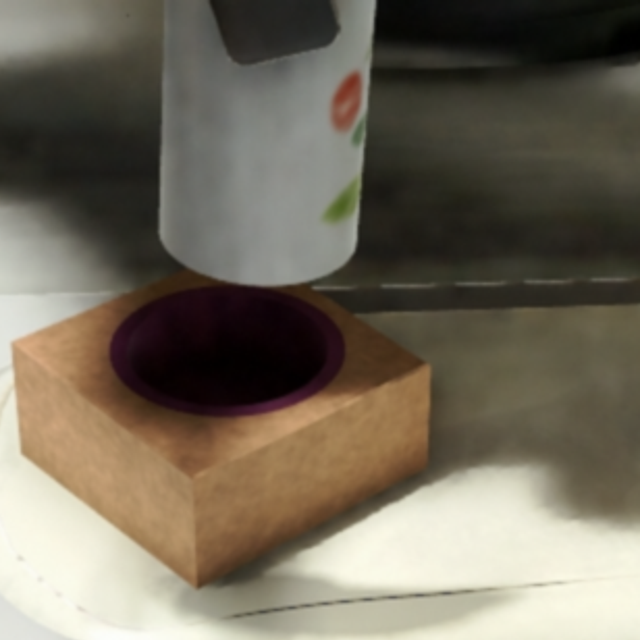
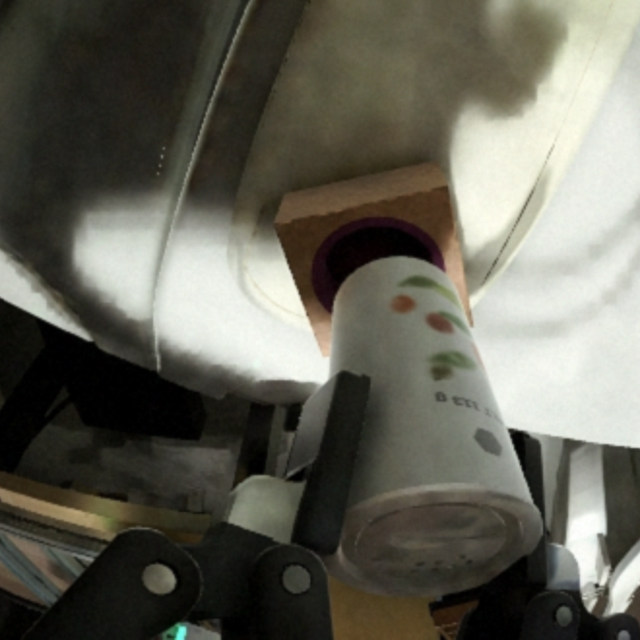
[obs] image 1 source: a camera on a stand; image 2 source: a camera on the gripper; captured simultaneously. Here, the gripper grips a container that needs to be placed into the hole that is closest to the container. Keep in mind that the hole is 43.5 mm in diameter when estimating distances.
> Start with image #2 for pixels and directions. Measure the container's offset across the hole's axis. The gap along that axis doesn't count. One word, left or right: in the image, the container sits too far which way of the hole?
right
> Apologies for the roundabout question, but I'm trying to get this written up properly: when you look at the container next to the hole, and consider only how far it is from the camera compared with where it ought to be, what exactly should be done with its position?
Move it farther from the camera
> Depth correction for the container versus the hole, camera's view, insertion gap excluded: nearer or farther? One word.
farther
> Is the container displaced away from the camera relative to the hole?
No
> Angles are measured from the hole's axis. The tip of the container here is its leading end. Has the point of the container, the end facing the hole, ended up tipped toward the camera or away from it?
Away from it
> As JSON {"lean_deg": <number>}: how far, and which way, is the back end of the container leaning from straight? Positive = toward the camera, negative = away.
{"lean_deg": 3}
